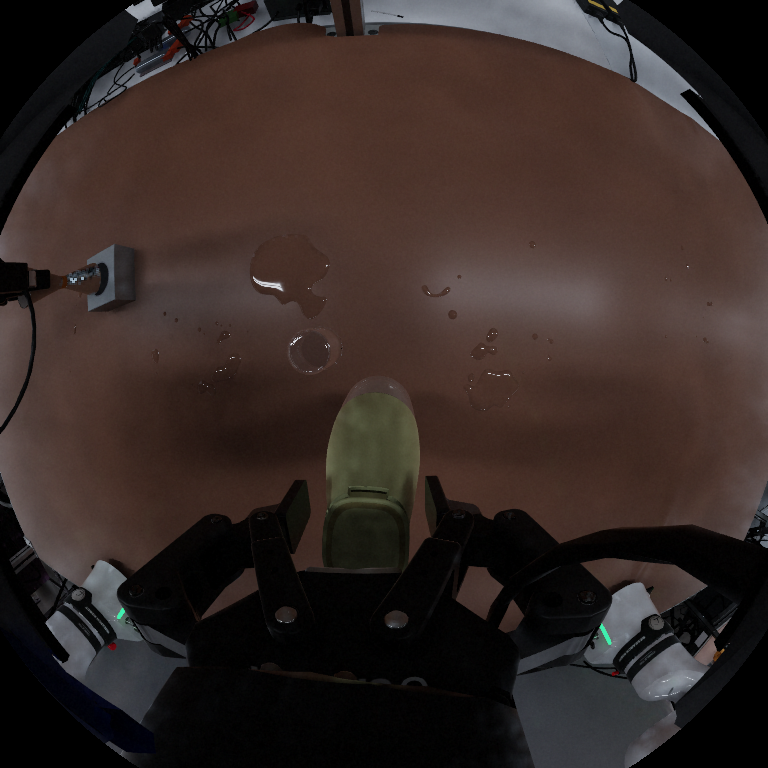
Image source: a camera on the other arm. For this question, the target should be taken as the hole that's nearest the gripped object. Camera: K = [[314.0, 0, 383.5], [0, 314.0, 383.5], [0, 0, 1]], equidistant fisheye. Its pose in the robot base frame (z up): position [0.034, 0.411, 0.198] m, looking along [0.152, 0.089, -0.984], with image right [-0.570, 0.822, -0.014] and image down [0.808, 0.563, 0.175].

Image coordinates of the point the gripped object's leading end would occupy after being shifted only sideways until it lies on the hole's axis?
(94, 278)

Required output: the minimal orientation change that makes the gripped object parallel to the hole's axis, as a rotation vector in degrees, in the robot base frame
[4, -7, 0]

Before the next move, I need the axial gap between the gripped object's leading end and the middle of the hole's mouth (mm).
10.0

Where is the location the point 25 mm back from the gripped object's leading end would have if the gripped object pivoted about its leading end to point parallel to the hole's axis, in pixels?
(79, 277)

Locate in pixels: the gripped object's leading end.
(92, 279)

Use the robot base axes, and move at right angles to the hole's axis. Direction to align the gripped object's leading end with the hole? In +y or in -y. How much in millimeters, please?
Can't tell exactly from this view: probably between 2.0 mm -y and 8.0 mm +y. I'd look again from closer, or from another side.

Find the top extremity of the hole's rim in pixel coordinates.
(102, 262)

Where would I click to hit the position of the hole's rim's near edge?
(108, 280)

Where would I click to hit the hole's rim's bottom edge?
(96, 295)

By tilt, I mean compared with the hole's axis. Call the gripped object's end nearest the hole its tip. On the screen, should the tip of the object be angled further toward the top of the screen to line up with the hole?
No

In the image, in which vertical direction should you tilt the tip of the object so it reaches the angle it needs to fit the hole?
Down

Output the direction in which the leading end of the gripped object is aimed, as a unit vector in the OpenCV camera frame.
[0.03, -0.30, 0.95]

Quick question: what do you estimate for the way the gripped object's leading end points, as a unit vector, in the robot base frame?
[-0.12, -0.06, -0.99]

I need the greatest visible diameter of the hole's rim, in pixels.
33

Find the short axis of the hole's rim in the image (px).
17

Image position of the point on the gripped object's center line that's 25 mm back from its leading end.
(78, 280)

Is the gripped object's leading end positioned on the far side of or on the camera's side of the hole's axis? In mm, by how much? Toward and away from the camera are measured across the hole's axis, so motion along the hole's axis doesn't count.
Hard to tell from this view: probably between 1.0 mm to the far side and 12.0 mm to the far side. I'd look again from closer, or from another side.

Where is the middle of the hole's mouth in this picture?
(99, 279)

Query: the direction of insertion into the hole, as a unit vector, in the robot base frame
[0.00, 0.00, -1.00]

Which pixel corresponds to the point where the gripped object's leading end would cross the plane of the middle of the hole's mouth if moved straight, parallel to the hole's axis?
(97, 279)
